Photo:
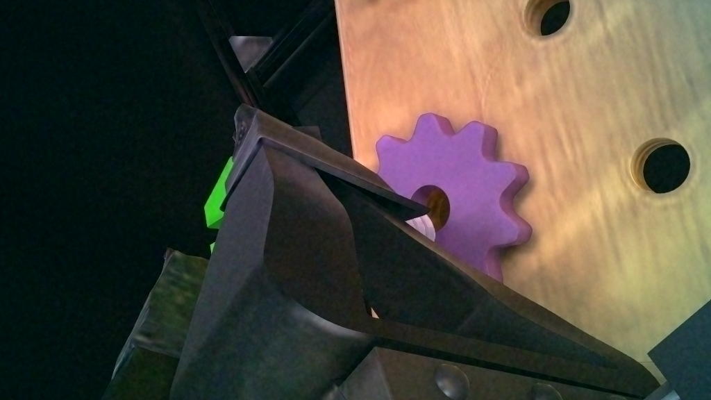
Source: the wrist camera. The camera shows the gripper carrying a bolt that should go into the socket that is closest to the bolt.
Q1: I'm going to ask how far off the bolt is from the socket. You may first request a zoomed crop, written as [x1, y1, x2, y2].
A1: [370, 150, 510, 290]
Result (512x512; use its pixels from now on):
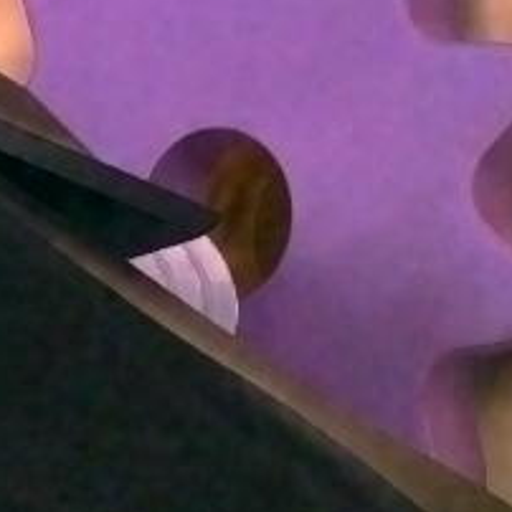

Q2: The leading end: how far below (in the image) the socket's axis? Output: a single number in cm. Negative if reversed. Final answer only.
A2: +0.65

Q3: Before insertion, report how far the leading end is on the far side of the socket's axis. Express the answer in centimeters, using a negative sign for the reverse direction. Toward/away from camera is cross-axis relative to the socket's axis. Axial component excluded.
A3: -0.16

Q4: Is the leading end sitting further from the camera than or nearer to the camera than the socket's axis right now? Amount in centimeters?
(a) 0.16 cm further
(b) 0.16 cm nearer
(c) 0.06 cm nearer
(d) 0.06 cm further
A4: b

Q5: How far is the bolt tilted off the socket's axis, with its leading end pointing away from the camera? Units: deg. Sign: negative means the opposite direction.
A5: -6

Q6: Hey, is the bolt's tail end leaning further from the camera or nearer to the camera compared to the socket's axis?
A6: Further
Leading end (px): (189, 301)
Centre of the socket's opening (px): (213, 215)
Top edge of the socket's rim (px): (219, 127)
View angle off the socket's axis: 31°
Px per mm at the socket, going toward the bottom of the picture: 13.2
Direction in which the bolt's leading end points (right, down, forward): [0.69, 0.08, 0.72]
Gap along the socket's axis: 0.52 cm
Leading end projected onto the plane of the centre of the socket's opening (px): (226, 302)
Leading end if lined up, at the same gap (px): (176, 212)
